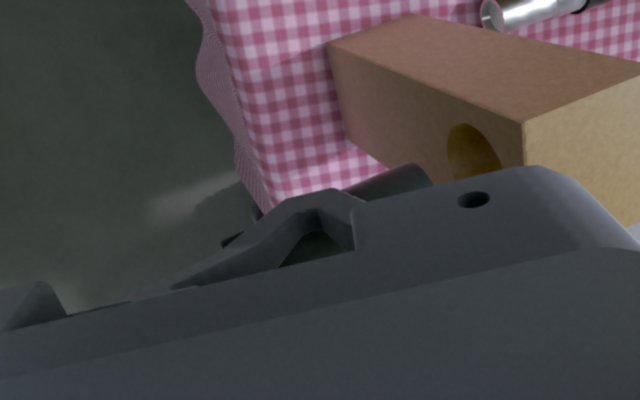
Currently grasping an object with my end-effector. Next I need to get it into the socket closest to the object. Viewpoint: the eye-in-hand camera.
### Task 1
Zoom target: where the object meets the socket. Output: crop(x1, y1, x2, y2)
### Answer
crop(210, 30, 580, 400)
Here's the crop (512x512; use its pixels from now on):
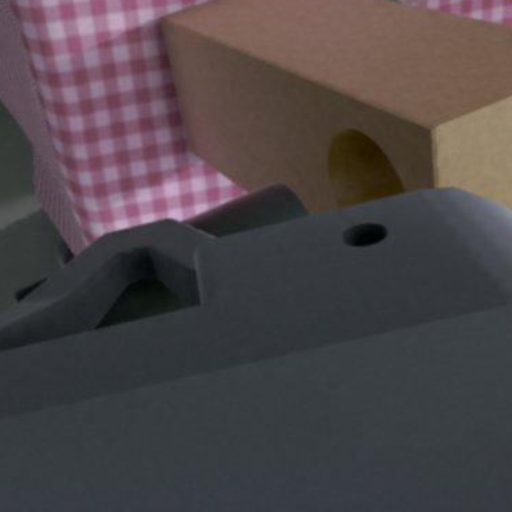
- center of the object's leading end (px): [293, 233]
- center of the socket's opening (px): [366, 193]
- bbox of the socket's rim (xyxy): [327, 128, 410, 257]
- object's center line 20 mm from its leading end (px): [201, 274]
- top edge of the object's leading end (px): [270, 183]
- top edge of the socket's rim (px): [339, 130]
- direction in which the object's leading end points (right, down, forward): [0.90, -0.38, 0.23]
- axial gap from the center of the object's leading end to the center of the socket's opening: 16 mm
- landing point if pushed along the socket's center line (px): [362, 204]

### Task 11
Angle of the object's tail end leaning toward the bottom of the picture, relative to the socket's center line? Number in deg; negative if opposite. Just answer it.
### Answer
+1

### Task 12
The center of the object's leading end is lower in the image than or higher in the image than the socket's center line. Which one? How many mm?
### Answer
2 mm lower

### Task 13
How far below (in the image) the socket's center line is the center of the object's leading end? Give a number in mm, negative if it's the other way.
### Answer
+2

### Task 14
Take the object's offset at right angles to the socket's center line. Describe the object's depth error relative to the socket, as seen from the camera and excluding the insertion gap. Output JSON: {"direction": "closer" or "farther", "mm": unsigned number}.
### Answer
{"direction": "farther", "mm": 3}

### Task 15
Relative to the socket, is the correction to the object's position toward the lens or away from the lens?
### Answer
Toward the lens
